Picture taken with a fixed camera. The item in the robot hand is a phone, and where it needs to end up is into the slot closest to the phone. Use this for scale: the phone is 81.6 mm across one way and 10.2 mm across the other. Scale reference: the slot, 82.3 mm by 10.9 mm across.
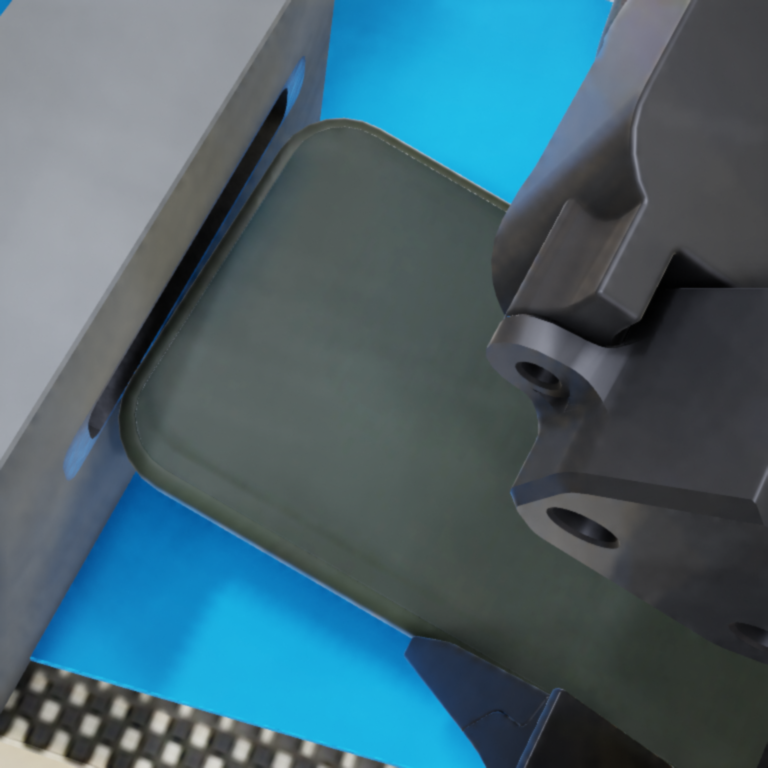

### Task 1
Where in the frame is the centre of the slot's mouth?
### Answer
(195, 252)
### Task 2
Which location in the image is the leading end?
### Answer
(207, 264)
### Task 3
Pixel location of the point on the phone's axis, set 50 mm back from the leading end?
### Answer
(437, 398)
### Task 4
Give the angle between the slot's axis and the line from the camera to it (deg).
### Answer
76 degrees
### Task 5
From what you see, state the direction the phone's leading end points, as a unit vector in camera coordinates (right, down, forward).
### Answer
[-0.86, -0.50, 0.00]
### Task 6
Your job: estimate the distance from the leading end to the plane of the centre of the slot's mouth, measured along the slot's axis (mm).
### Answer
3.6 mm
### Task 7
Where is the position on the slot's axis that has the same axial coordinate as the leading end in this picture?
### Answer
(212, 260)
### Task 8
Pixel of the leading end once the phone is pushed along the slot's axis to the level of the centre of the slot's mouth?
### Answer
(189, 257)
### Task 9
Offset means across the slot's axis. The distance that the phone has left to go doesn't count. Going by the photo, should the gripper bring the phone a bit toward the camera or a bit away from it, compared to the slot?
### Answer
A bit away from the camera, 2.7 mm.
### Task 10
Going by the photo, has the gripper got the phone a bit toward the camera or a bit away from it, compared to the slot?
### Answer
A bit toward the camera, 2.7 mm.
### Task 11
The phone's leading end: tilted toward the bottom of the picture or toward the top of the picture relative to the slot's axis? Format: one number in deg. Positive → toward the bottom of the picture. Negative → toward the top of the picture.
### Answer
-7
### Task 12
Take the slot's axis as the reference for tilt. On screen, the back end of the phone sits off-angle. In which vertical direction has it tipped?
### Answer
Down
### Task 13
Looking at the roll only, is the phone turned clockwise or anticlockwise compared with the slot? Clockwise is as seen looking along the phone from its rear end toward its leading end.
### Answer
Anticlockwise
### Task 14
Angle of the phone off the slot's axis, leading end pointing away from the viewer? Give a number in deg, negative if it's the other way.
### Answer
-3
